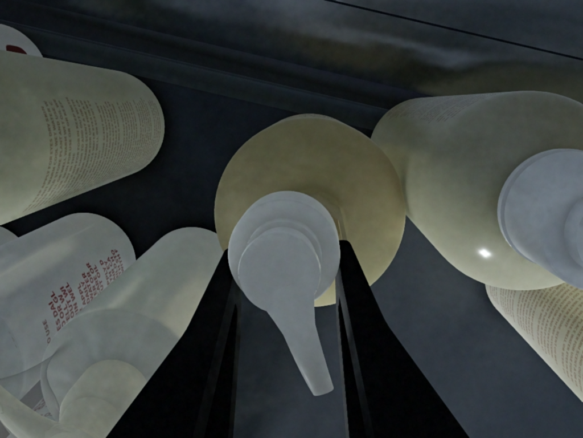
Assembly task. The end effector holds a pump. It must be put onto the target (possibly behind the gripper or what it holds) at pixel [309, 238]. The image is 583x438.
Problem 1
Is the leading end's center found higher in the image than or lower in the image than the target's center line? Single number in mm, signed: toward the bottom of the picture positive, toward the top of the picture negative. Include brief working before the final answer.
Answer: Leading end at [287, 241], target at [309, 238]
Gap along the axis ≈ 9.8 mm
Pushed straight on, it lands at [288, 233]
Its miss has a component of 5.3 px toward the top of the picture
Scale that way ≈ 3.15 px/mm
Offset = 5.3 / 3.15 = 1.7 mm
Final answer: -1.7
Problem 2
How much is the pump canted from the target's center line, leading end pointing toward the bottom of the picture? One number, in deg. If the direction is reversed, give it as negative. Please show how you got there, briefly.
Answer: Leading end at [287, 241]
30 mm back along its center line: [281, 264]
If it were straight, that would be at [282, 273]
The difference has a component of 9.0 px toward the top of the picture
At about 4.09 px/mm, that's 9.0 / 4.09 = 2.2 mm
Its back end leans asin(2.2 / 30) = 4° that way, so its leading end points toward the bottom of the picture
Final answer: 4
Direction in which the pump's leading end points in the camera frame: [0.04, -0.14, 0.99]
